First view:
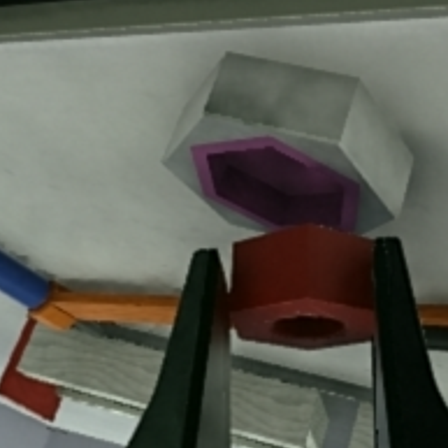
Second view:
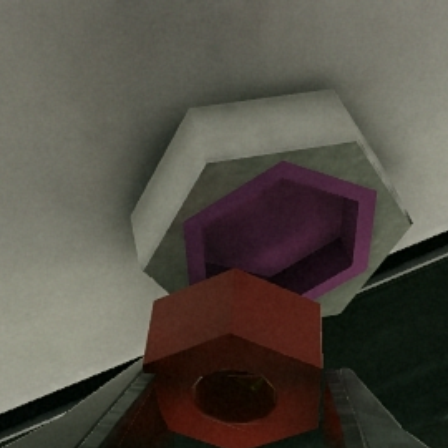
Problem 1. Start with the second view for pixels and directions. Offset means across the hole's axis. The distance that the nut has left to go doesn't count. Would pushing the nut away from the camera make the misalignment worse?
Yes

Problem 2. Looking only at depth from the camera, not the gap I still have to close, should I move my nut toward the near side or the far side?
Toward the near side.

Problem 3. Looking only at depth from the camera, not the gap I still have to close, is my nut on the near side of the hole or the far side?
It's on the far side.

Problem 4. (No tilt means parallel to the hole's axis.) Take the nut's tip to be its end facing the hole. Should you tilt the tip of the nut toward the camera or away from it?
toward

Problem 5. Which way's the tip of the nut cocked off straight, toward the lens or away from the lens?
Away

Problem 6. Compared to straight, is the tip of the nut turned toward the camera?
No

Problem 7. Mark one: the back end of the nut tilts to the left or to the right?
left

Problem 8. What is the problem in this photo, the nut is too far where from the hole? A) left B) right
A

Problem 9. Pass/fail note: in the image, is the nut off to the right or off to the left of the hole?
Off to the left
